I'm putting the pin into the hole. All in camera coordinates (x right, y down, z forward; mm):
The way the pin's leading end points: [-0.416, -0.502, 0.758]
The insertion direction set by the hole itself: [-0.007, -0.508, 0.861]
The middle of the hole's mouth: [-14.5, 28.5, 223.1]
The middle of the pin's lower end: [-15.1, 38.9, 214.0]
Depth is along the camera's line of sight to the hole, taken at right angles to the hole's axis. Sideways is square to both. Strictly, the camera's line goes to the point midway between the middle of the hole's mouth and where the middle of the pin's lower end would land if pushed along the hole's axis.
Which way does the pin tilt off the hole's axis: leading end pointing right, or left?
Left
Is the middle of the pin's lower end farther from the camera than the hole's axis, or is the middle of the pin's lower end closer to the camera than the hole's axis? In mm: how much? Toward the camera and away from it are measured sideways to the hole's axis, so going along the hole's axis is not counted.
4 mm farther
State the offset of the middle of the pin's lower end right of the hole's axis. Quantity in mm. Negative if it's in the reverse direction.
0
